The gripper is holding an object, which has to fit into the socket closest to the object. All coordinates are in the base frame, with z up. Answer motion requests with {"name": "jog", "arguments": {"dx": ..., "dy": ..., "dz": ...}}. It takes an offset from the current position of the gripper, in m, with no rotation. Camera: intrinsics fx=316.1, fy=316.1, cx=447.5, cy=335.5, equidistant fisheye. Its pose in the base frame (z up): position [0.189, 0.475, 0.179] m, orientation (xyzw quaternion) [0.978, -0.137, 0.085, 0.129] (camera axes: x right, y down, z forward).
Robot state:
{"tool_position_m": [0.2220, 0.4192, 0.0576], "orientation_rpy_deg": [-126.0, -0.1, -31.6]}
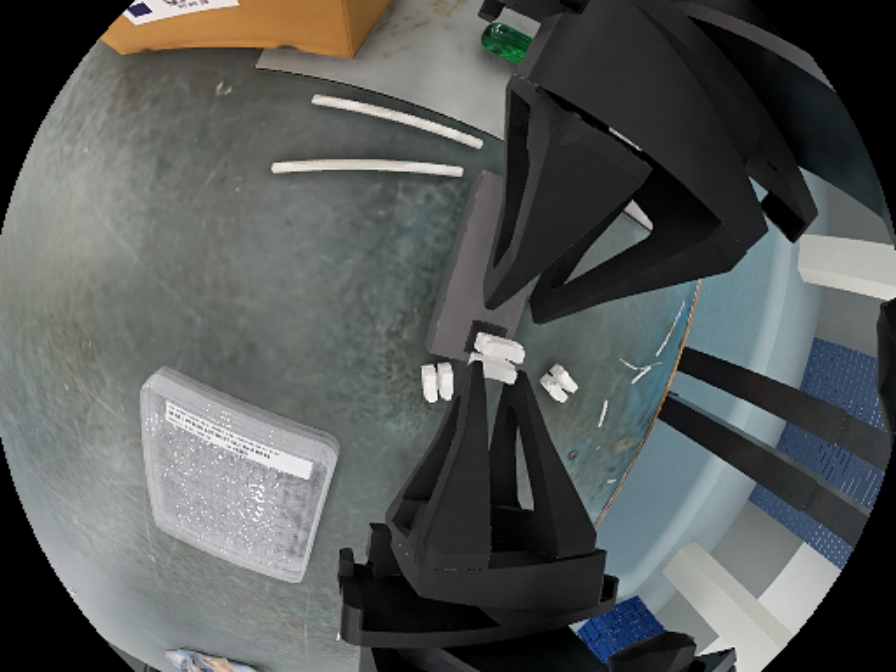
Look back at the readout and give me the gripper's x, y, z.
[0.2220, 0.4192, 0.0576]
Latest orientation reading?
[-126.0, -0.1, -31.6]
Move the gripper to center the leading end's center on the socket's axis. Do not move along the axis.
{"name": "jog", "arguments": {"dx": 0.0064, "dy": -0.0026, "dz": 0.0000}}
